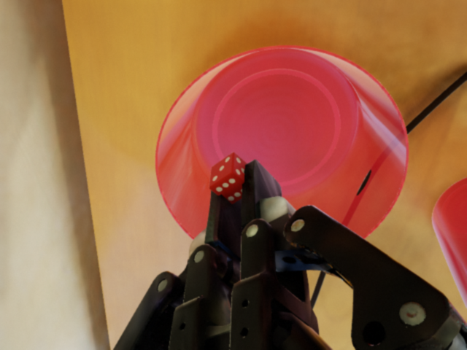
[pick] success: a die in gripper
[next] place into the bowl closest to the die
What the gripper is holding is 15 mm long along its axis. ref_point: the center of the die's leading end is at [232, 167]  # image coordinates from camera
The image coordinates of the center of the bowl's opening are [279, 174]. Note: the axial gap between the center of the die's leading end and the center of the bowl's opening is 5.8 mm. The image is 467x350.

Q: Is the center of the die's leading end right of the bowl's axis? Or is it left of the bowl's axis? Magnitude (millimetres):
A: left, 21.7 mm
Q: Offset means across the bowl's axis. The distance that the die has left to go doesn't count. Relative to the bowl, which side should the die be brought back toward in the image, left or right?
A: Right
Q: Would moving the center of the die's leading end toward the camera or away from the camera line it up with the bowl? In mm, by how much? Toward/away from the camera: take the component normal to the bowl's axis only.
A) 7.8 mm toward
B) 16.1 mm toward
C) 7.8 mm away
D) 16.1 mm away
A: C
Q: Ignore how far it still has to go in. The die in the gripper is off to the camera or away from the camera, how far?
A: To the camera, 7.8 mm.
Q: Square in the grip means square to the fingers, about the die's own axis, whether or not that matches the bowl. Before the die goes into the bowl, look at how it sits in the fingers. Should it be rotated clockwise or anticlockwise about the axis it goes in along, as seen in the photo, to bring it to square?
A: It should be rotated clockwise.
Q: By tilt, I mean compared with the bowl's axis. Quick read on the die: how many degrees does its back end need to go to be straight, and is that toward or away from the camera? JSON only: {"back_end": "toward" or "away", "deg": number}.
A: {"back_end": "toward", "deg": 12.5}
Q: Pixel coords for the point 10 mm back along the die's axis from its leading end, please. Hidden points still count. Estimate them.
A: [231, 182]
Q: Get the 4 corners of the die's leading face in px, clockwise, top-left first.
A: [210, 166], [233, 150], [254, 169], [231, 183]
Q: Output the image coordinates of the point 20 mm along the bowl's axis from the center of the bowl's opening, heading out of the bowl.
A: [282, 196]
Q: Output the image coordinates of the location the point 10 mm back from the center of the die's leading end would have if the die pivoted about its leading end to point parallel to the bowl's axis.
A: [232, 178]
